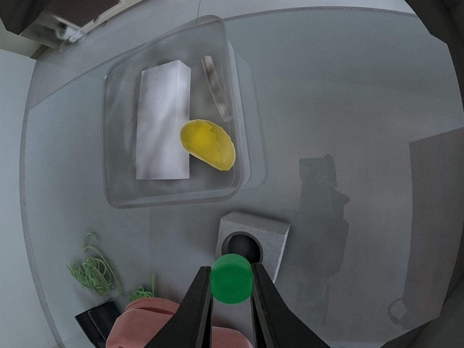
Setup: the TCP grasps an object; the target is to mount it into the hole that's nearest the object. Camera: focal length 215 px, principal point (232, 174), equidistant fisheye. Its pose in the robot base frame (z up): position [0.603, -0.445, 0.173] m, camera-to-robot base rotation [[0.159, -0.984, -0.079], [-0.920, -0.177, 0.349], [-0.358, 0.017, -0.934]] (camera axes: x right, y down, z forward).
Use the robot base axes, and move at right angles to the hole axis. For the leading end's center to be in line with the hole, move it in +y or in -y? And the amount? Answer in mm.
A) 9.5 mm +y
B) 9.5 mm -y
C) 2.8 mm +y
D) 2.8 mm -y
C
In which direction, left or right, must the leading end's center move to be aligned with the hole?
Left
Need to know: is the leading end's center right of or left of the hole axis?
Right
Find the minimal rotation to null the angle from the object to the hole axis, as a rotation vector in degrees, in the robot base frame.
[-22, -5, 0]
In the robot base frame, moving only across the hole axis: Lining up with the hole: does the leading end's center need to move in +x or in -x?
+x
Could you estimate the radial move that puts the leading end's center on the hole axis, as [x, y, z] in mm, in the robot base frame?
[1.4, 2.8, 0.0]
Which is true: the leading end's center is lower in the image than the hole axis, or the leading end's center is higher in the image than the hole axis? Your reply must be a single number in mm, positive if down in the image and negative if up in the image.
1.9
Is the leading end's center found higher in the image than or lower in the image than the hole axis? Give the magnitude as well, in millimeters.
1.9 mm lower
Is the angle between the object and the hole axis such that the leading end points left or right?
Left
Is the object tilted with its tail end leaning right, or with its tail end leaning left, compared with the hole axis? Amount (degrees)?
22° right
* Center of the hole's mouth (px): (241, 253)
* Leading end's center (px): (231, 273)
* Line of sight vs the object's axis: 27°
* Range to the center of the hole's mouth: 13.0 cm
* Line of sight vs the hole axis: 28°
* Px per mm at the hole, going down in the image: 1.5
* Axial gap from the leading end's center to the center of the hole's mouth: 23.2 mm
